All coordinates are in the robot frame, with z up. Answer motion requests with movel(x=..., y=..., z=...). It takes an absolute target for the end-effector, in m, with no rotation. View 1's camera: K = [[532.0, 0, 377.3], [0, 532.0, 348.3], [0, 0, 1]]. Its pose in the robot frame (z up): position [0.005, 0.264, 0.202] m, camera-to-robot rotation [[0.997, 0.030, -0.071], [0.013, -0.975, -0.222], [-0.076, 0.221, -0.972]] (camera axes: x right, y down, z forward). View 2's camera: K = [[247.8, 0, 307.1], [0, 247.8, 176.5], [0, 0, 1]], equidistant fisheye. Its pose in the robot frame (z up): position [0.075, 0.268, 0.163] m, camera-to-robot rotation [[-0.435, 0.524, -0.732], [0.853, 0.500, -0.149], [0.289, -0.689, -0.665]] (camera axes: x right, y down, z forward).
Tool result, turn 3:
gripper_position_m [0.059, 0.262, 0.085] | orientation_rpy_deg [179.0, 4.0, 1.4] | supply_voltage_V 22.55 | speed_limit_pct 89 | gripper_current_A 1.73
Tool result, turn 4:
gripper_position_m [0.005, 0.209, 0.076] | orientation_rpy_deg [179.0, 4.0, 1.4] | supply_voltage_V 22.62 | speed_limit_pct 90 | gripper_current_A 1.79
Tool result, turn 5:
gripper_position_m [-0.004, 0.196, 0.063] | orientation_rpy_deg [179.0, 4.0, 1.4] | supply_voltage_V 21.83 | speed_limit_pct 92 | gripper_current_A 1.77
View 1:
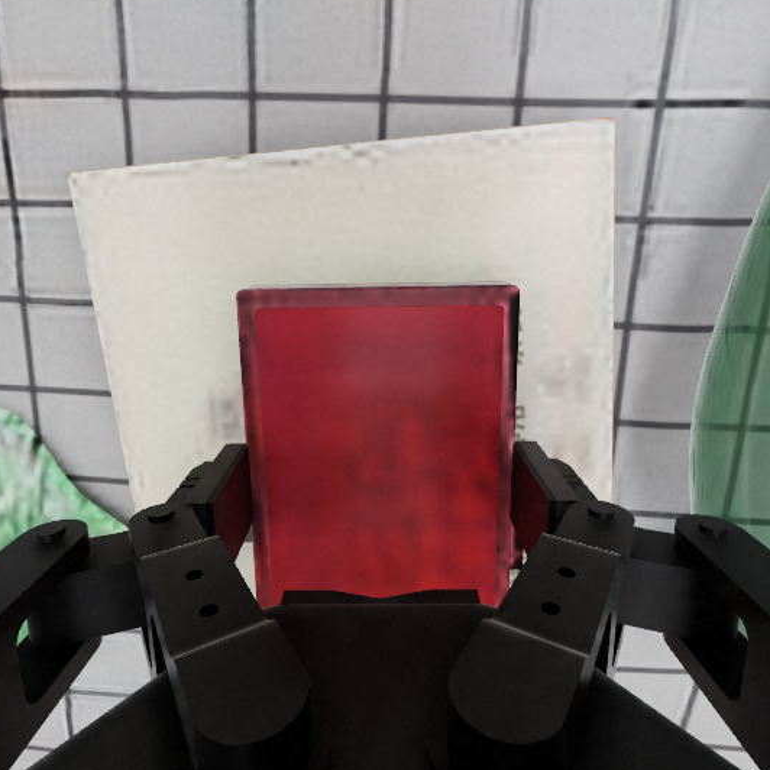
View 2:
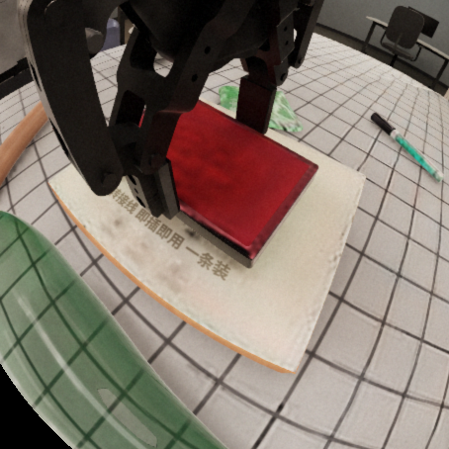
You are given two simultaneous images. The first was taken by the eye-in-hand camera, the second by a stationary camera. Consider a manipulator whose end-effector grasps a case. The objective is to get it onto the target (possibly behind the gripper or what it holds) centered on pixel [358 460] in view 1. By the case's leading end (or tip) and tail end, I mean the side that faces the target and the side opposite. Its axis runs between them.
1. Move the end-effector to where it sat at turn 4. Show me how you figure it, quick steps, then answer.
Now at [-0.004, 0.196, 0.063]
Move by [0.009, 0.013, 0.013]
x: -0.004 + 0.009 = 0.005
y: 0.196 + 0.013 = 0.209
z: 0.063 + 0.013 = 0.076
So: movel(x=0.005, y=0.209, z=0.076)
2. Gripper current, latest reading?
1.77 A
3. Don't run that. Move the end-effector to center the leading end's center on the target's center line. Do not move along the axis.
movel(x=-0.013, y=0.195, z=0.063)
